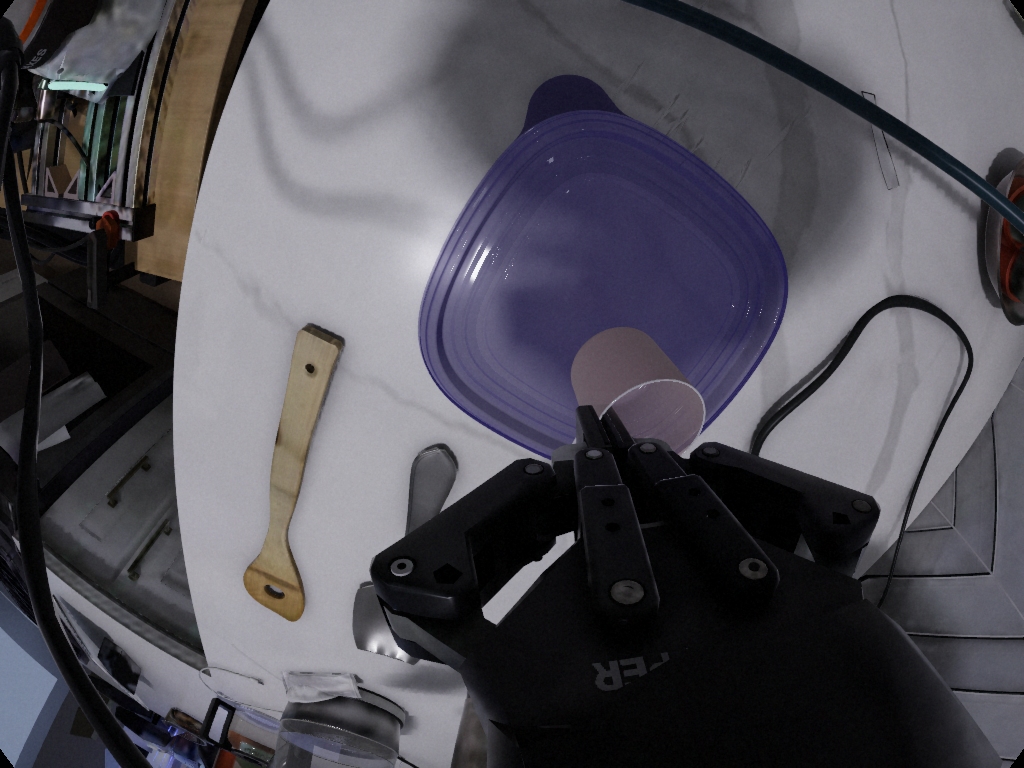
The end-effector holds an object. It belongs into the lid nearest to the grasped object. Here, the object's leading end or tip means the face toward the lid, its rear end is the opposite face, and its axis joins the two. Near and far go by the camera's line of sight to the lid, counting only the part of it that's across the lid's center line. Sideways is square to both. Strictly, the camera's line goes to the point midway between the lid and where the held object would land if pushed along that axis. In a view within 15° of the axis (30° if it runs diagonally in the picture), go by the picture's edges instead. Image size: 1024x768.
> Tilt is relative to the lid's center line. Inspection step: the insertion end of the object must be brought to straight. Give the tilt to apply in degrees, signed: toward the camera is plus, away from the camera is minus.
-10°

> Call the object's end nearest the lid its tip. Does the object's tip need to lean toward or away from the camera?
It needs to lean away from the camera.

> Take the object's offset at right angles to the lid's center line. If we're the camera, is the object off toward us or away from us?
away from us

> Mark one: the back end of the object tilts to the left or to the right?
right

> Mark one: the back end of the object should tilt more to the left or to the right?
left

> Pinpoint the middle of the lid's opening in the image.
[618, 321]

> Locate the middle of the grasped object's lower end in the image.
[614, 366]

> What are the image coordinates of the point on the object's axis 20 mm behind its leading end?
[628, 390]

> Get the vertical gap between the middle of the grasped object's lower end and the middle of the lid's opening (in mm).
4.3

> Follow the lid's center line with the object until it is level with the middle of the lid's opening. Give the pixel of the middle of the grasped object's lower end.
[612, 362]

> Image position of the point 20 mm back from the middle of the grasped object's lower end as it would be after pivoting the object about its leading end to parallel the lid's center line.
[623, 385]
